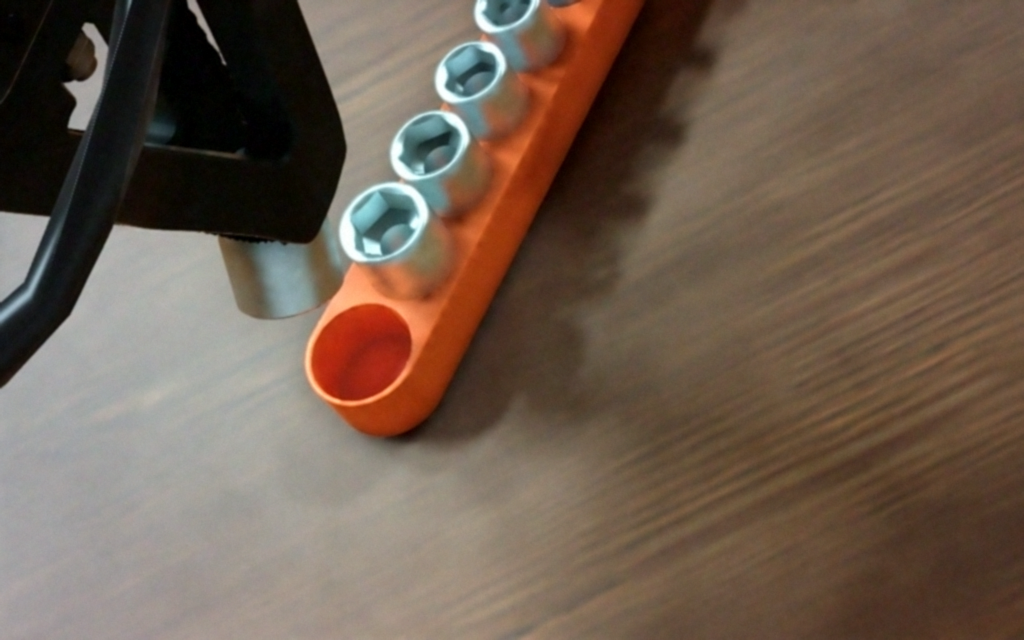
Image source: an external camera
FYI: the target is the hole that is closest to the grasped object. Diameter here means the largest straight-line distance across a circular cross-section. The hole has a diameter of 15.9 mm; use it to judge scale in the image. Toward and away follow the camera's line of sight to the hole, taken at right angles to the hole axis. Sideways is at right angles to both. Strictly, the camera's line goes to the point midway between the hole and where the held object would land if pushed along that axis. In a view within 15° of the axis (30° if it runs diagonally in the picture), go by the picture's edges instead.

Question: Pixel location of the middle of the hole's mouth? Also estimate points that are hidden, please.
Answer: (360, 351)
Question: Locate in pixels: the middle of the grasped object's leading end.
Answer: (291, 293)
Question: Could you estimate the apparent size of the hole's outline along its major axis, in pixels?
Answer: 108 px
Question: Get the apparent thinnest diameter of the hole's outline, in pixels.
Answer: 87 px
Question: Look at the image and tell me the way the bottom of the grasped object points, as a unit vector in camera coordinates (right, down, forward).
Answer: [0.20, 0.86, 0.47]
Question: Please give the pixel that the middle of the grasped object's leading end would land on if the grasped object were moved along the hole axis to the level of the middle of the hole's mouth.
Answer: (340, 348)
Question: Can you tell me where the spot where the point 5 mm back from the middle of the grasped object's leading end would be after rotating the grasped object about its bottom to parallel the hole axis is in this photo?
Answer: (276, 276)
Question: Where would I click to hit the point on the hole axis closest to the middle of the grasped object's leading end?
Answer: (312, 296)
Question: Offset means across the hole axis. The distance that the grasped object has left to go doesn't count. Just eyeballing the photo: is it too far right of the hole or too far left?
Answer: It's too far left.
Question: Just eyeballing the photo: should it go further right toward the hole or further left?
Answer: It should go further right.
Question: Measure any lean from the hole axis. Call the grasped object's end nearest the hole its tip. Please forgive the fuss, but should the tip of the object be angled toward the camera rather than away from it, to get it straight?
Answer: No
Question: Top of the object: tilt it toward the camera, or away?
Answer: Toward
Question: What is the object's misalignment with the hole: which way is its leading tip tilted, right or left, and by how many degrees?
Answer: Left, 23 degrees
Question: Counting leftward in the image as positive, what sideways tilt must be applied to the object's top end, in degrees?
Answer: 23°
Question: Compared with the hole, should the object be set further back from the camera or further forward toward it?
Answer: Further forward
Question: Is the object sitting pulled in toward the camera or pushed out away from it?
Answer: Pushed out away from the camera, 3 mm.
